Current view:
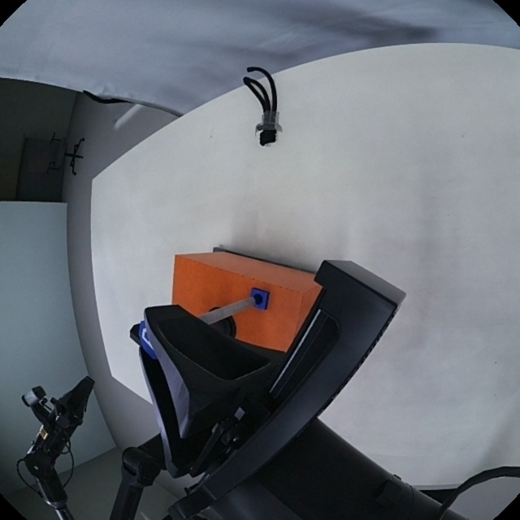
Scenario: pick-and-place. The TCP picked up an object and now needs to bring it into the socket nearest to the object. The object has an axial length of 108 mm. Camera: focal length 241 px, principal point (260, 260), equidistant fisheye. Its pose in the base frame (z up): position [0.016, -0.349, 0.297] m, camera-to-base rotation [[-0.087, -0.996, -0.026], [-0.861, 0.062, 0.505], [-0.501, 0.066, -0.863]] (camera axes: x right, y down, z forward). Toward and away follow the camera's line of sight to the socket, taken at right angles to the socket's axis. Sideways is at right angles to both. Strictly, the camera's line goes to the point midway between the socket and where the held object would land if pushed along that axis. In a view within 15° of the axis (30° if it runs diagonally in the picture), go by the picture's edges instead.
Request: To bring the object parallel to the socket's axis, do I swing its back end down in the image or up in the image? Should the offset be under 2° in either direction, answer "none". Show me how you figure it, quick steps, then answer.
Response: Leading end at (253, 300)
50 mm back along its center line: (217, 315)
If it were straight, that would be at (216, 315)
The difference has a component of 0.4 px down in the image
At about 1.42 px/mm, that's 0.4 / 1.42 = 0.3 mm
Its back end leans asin(0.3 / 50) = 0° that way
So: none

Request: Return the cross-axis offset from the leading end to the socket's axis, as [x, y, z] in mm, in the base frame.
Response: [-0.9, 1.7, 0.0]

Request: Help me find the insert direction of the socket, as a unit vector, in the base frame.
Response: [0.00, 0.00, -1.00]

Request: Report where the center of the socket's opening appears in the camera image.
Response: (257, 299)

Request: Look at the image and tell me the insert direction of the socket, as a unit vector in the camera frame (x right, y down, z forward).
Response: [0.50, -0.07, 0.86]

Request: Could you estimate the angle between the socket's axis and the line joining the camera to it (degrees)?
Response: 33°

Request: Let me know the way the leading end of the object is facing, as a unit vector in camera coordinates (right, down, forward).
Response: [0.49, -0.07, 0.87]

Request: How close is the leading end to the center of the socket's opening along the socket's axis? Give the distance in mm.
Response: 10.5 mm

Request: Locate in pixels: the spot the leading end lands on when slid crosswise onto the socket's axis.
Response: (251, 301)
